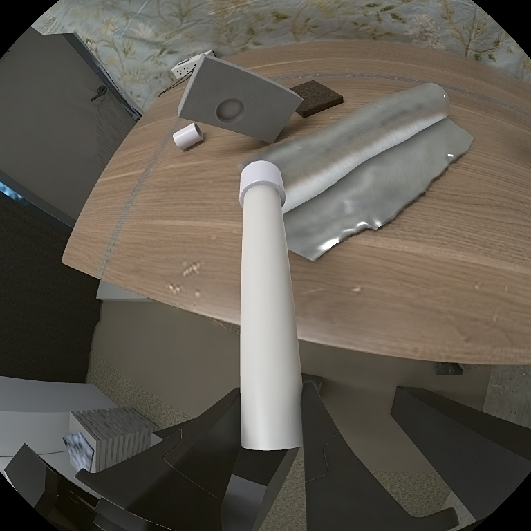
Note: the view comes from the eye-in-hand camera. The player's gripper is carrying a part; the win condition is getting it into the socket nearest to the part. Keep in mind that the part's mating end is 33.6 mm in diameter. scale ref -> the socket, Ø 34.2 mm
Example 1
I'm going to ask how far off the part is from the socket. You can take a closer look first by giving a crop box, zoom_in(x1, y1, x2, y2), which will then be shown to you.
zoom_in(130, 80, 430, 380)
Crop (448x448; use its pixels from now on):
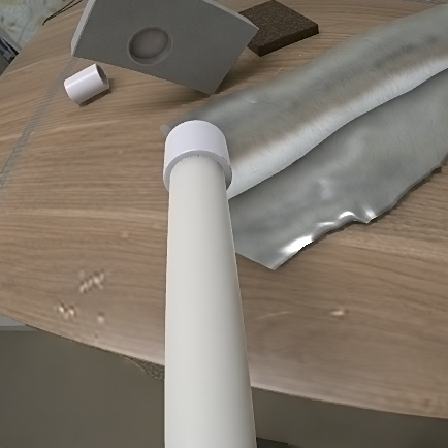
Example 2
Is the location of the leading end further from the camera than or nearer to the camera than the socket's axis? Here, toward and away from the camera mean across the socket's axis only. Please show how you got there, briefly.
Leading end at [195, 146], socket at [150, 45]
Gap along the axis ≈ 120.0 mm
Pushed straight in, it lands at [151, 55]
Its miss has a component of 8.9 px further from the camera
Scale that way ≈ 1.06 px/mm
Offset = 8.9 / 1.06 = 8.4 mm
=> further
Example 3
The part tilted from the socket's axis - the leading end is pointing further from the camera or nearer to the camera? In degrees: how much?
further, 15°
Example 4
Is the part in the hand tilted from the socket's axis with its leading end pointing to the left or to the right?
right
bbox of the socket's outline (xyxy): [128, 26, 171, 64]
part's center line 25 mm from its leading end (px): [197, 172]
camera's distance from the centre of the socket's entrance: 28.9 cm
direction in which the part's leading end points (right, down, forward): [-0.04, -0.80, 0.60]
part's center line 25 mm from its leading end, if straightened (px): [210, 177]
